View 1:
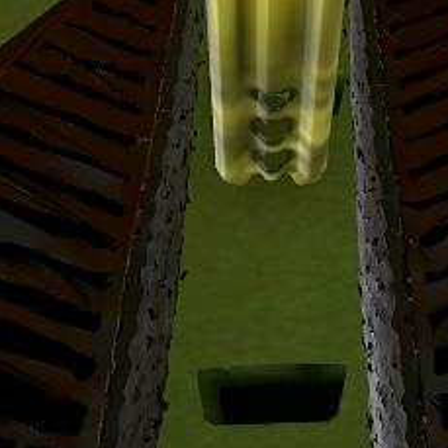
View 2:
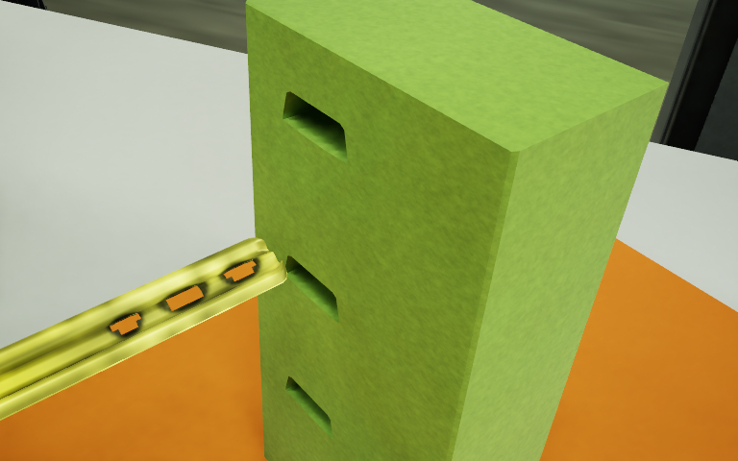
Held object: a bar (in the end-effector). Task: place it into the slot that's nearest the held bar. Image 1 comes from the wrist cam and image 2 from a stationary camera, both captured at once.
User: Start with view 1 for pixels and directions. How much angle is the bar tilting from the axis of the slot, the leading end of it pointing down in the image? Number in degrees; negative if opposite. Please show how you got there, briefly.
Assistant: Leading end at (271, 177)
50 mm back along its center line: (274, 26)
If it were straight, that would be at (228, 76)
The difference has a component of 52.4 px up in the image
At about 9.88 px/mm, that's 52.4 / 9.88 = 5.3 mm
Its rear end leans asin(5.3 / 50) = 6° that way, so its leading end points down in the image
So: 6

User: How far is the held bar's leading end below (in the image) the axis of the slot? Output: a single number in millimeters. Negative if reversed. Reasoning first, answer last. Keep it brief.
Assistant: Leading end at (271, 177), slot at (277, 94)
Gap along the axis ≈ 8.7 mm
Pushed straight in, it lands at (276, 191)
Its miss has a component of 96.8 px down in the image
Scale that way ≈ 7.73 px/mm
Offset = 96.8 / 7.73 = 12.5 mm
So: 12.5

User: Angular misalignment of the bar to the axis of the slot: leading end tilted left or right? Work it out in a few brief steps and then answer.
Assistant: Leading end at (271, 177)
50 mm back along its center line: (274, 26)
If it were straight, that would be at (228, 76)
The difference has a component of 42.3 px right
At about 10.07 px/mm, that's 42.3 / 10.07 = 4.2 mm
Its rear end leans asin(4.2 / 50) = 5° that way, so its leading end points left
So: left
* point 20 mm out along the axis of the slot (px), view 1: (263, 54)
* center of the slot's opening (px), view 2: (310, 286)
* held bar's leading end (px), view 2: (273, 254)
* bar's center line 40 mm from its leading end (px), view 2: (57, 354)
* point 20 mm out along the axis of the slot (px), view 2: (225, 329)
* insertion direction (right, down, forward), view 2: [0.76, -0.36, 0.55]
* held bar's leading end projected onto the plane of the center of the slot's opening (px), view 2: (311, 237)

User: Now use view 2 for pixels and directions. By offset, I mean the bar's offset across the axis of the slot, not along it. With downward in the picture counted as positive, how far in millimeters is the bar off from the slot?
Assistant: -8.8 mm
